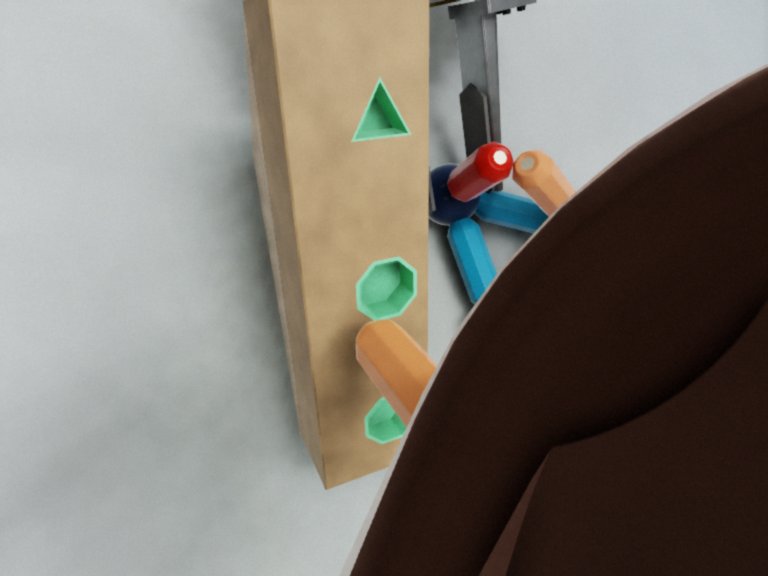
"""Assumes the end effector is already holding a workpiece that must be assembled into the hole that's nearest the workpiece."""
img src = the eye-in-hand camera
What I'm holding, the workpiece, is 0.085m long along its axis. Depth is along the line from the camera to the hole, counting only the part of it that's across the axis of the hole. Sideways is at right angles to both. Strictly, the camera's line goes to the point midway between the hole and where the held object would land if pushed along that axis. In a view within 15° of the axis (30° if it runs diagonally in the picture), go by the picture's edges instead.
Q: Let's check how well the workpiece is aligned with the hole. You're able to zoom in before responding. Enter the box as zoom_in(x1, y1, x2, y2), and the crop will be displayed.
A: zoom_in(230, 210, 470, 450)
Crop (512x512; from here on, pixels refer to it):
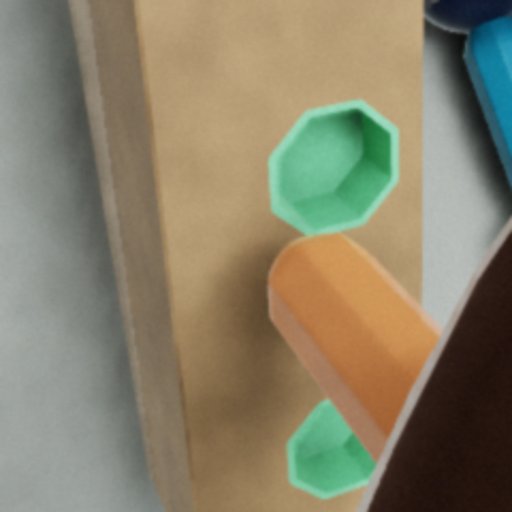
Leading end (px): [304, 266]
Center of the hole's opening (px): [335, 170]
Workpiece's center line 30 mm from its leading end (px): [391, 370]
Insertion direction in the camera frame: [-0.41, -0.39, 0.82]
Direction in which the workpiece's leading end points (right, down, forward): [-0.42, -0.40, 0.82]
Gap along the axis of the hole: 15.2 mm
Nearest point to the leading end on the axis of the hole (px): [375, 207]
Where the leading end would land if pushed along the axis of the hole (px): [268, 224]
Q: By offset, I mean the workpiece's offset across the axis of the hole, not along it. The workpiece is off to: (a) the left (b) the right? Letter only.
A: a
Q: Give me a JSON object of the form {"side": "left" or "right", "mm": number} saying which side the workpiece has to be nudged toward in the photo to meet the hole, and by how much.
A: {"side": "right", "mm": 14.8}
